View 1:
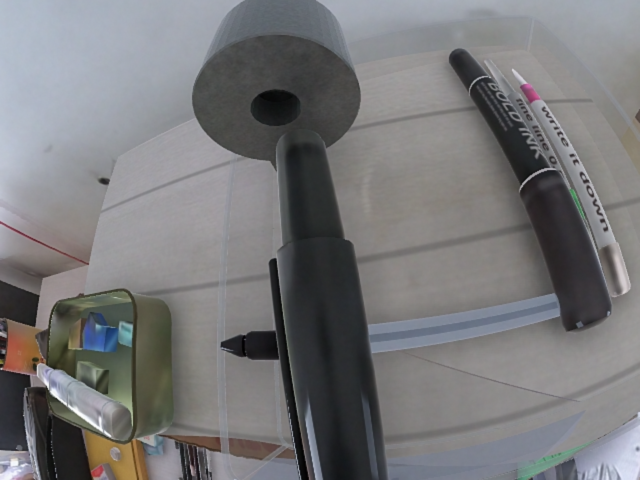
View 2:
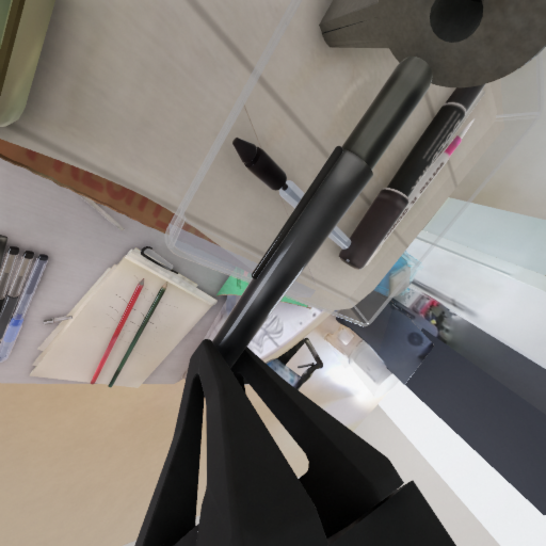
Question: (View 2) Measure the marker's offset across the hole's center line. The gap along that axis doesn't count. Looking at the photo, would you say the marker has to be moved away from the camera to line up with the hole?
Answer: No
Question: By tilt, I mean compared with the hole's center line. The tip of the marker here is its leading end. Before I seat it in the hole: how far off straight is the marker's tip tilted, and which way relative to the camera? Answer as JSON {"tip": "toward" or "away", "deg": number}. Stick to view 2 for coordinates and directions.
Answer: {"tip": "toward", "deg": 5}
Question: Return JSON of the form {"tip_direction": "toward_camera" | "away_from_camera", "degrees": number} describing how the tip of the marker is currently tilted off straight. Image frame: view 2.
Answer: {"tip_direction": "toward_camera", "degrees": 5}
